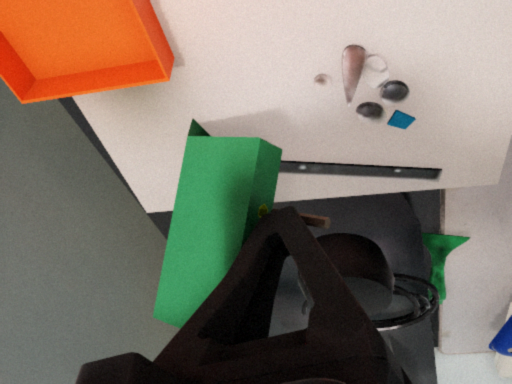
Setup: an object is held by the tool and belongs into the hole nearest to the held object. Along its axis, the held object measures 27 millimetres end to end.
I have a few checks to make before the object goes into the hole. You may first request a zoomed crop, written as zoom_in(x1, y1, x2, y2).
zoom_in(230, 160, 360, 290)
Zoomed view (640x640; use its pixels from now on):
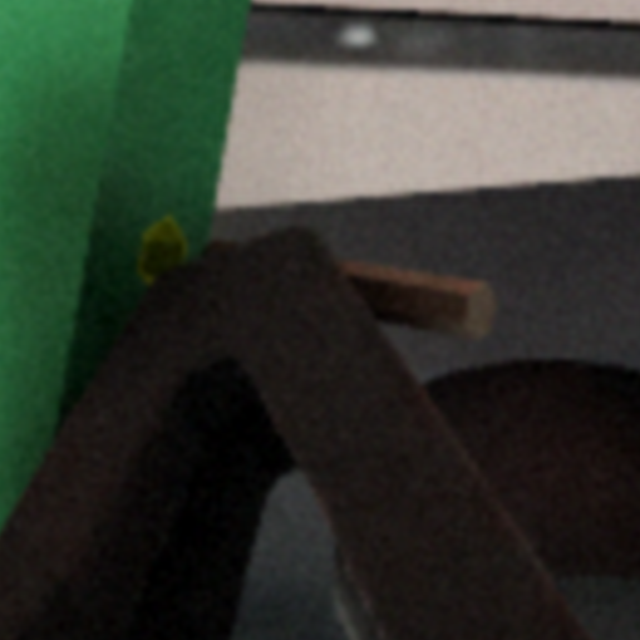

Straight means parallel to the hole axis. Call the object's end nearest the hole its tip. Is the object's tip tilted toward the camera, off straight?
No.

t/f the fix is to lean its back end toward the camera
false

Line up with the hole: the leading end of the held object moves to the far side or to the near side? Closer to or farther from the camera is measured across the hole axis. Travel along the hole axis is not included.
near side

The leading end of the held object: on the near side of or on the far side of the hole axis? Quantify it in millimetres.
4 mm to the far side

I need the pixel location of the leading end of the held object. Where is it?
[212, 264]

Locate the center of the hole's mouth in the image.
[163, 255]

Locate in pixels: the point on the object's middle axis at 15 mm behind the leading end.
[354, 289]

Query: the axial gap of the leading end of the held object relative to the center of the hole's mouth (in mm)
2

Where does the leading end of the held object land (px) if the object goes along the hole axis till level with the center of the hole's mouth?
[188, 261]

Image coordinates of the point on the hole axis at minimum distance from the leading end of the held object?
[186, 258]
